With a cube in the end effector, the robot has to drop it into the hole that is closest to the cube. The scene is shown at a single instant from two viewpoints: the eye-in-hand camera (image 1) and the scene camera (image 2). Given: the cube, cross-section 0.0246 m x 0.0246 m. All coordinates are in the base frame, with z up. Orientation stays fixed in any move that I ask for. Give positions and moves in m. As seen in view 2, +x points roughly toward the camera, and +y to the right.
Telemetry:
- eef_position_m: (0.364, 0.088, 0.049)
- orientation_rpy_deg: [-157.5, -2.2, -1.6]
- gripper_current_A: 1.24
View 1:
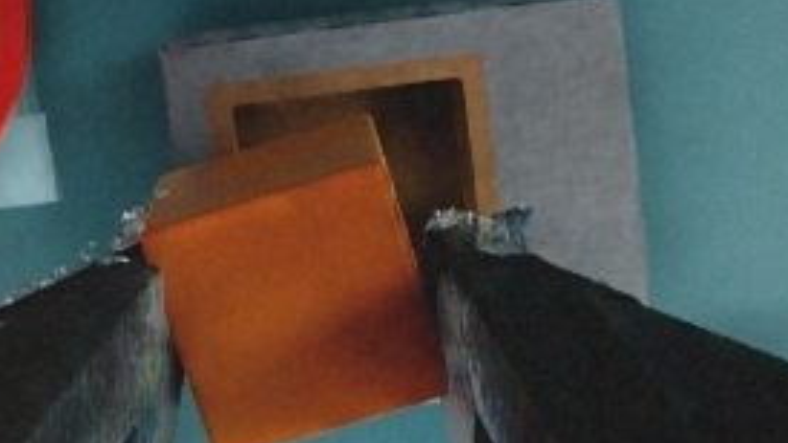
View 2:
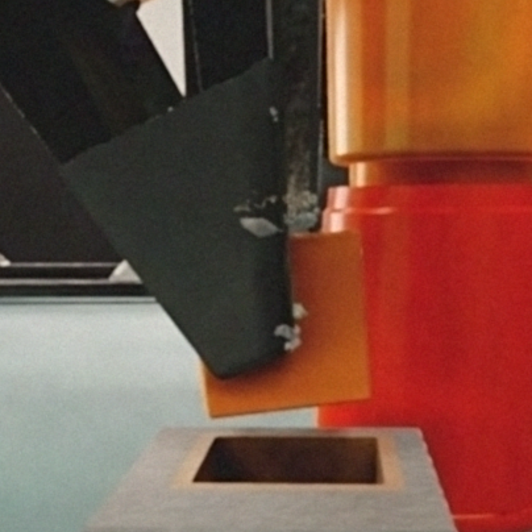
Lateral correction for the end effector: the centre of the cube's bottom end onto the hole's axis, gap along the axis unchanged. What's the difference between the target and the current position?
(0.008, 0.002, 0.000)

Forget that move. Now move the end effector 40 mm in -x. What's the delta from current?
(-0.040, 0.000, 0.000)
